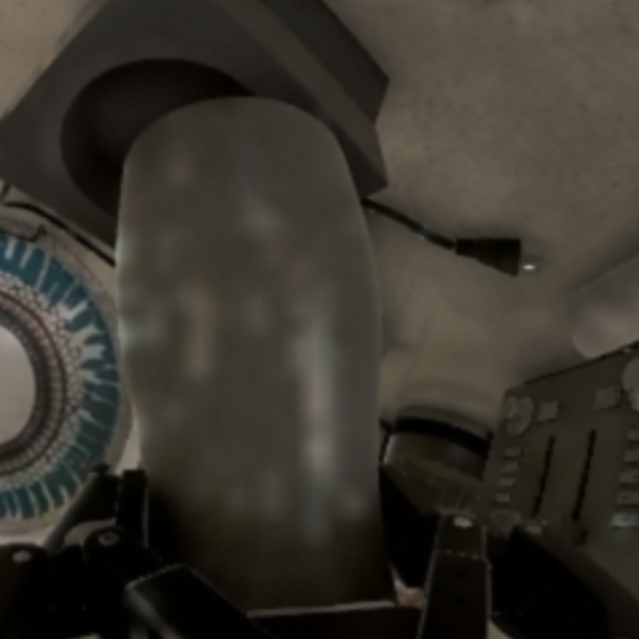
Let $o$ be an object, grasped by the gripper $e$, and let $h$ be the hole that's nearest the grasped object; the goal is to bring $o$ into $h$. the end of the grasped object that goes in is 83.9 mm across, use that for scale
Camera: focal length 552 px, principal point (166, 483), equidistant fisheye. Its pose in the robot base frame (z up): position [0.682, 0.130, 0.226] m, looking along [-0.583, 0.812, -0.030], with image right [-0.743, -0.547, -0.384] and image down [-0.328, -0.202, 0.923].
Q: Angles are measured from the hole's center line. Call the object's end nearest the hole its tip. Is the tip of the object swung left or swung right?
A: It's swung left.

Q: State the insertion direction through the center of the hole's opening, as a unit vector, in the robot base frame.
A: [0.00, 0.41, -0.91]
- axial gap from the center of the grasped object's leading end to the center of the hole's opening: 11 mm
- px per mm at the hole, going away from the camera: 2.0
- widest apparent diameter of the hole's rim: 223 px
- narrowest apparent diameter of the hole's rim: 172 px
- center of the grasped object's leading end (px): (233, 169)
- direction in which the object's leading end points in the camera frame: [-0.03, -0.99, 0.13]
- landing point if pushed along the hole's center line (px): (235, 153)
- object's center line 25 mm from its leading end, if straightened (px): (230, 210)

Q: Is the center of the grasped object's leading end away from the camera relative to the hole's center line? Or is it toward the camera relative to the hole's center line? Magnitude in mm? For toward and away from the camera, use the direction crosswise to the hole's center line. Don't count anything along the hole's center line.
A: 5 mm toward

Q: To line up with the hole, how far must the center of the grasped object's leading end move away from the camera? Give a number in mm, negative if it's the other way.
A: 5
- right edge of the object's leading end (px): (334, 177)

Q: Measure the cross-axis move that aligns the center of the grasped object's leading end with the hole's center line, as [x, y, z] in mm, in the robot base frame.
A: [16.5, 17.5, 7.9]
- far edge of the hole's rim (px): (161, 231)
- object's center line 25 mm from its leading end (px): (240, 222)
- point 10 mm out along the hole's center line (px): (165, 169)
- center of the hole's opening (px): (168, 154)
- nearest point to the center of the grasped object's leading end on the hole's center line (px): (165, 170)
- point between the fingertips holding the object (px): (257, 485)

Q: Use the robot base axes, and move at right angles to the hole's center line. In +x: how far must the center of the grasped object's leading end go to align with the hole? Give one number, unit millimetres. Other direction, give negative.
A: 17

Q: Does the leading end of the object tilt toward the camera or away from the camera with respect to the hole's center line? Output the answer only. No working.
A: toward
